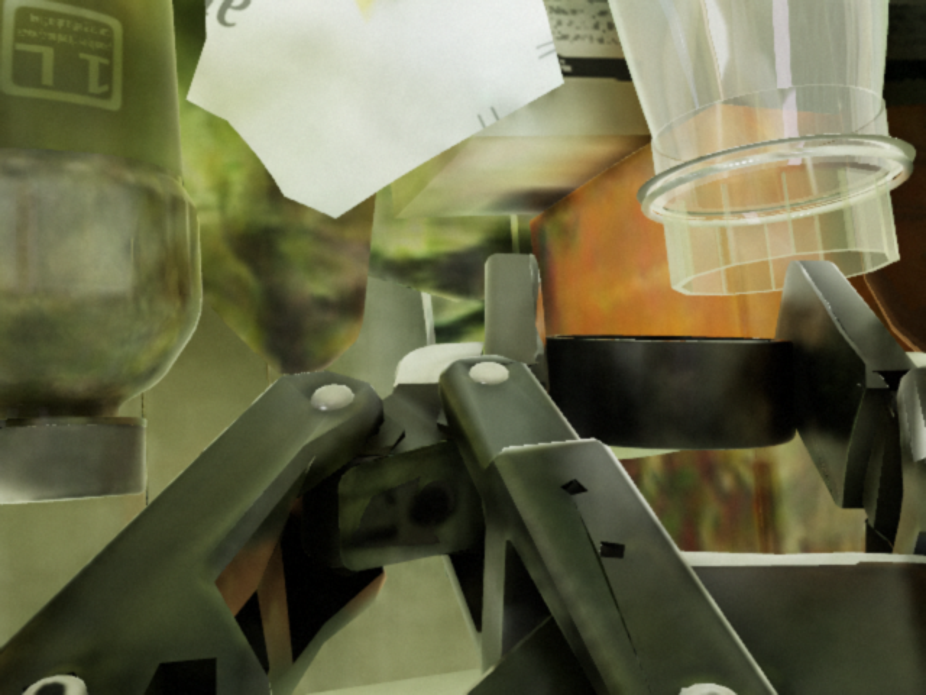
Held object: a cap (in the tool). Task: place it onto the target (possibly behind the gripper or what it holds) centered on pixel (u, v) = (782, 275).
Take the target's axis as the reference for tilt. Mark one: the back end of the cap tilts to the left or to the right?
left
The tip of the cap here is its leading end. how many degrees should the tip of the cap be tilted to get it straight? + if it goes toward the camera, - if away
-8°
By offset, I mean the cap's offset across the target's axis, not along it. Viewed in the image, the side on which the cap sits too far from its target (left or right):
Left
